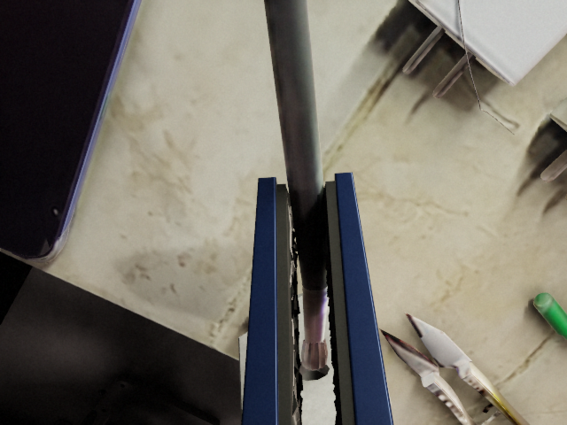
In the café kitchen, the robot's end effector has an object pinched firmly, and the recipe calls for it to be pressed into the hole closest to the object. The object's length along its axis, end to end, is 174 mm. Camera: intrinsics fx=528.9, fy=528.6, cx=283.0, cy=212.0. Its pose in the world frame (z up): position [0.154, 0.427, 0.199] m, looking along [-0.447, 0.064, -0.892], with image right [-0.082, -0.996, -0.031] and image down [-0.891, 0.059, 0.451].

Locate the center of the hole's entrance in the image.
[311, 369]

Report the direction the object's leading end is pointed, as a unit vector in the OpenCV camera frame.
[0.07, 0.70, 0.71]

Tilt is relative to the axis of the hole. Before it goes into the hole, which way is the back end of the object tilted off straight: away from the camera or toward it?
The back end is tilted 10° away from the camera.

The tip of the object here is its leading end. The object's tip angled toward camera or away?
toward

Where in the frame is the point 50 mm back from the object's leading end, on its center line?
[308, 267]

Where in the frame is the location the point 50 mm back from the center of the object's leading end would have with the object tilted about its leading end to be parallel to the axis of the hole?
[306, 300]

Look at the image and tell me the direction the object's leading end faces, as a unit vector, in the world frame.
[-0.95, 0.01, -0.32]

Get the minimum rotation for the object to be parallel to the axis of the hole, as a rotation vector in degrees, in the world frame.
[0, -11, 1]

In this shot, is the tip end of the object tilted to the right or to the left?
It's tilted to the left.

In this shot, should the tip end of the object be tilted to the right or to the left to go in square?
It should be tilted to the right.

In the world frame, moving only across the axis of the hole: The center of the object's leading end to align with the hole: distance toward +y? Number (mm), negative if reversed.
1.4

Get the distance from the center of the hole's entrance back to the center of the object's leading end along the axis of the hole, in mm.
7.4 mm

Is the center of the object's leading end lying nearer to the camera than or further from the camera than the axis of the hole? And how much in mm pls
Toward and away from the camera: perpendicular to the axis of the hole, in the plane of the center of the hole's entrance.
nearer, 2.0 mm

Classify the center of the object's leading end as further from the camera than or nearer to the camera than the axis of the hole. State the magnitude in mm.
nearer, 2.0 mm

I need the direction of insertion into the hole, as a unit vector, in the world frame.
[-0.87, 0.00, -0.49]

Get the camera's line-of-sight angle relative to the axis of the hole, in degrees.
18°

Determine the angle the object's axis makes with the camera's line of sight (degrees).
28°

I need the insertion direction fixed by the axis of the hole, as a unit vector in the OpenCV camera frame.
[0.09, 0.56, 0.82]

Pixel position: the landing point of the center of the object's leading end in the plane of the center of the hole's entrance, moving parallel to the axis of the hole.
[315, 375]

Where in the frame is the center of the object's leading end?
[314, 367]
